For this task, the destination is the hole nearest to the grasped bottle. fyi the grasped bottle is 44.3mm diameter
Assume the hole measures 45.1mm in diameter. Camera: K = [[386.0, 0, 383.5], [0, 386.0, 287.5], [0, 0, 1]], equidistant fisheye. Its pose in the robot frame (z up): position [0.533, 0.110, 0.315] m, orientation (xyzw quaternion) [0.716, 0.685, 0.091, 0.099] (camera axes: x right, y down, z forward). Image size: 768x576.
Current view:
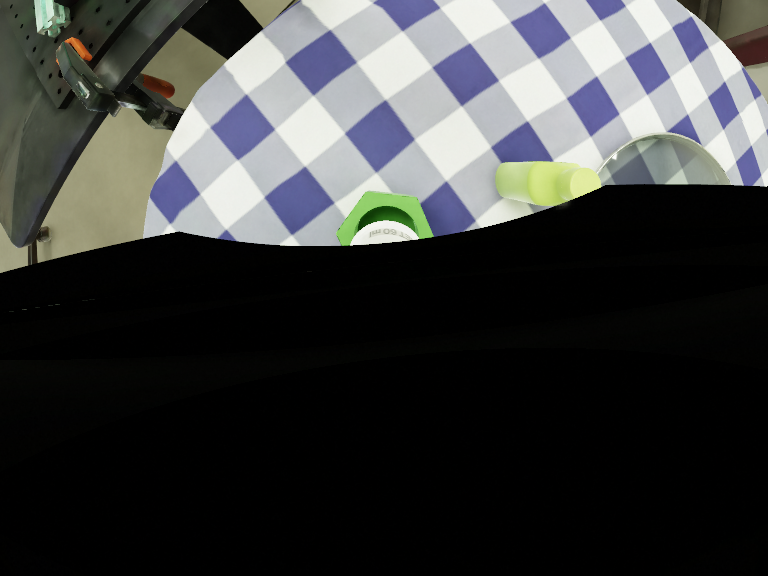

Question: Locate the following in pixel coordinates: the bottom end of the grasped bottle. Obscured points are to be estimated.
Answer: (385, 255)

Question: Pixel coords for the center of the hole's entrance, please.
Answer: (386, 238)

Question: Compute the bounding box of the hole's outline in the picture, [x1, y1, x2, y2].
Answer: [353, 205, 419, 270]

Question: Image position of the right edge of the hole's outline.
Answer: (419, 238)

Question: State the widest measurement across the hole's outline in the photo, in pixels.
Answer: 66

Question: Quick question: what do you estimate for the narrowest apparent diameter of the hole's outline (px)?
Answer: 64

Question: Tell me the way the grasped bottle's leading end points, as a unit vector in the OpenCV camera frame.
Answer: [-0.01, -0.49, 0.87]

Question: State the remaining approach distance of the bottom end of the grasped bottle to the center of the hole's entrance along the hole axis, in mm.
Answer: Can't tell exactly when looking along the axis: roughly 15 to 42 mm. A look from the side would settle it.

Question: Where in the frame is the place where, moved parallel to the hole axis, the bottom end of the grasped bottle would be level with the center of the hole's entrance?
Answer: (386, 245)

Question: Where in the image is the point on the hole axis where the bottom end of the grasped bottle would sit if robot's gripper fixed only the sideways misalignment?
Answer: (386, 248)

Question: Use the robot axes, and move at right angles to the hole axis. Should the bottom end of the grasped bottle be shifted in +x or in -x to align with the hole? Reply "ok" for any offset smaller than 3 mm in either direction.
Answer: -x

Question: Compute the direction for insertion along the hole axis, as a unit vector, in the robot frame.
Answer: [0.00, 0.00, -1.00]

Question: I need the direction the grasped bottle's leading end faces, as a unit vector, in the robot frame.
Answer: [-0.24, 0.00, -0.97]

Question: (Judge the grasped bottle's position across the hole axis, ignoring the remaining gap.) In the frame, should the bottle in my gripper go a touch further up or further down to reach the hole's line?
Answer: up

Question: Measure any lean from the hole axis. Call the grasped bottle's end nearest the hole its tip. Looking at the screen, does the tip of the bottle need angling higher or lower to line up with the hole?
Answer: Lower

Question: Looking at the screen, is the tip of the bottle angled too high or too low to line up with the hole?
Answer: Too high
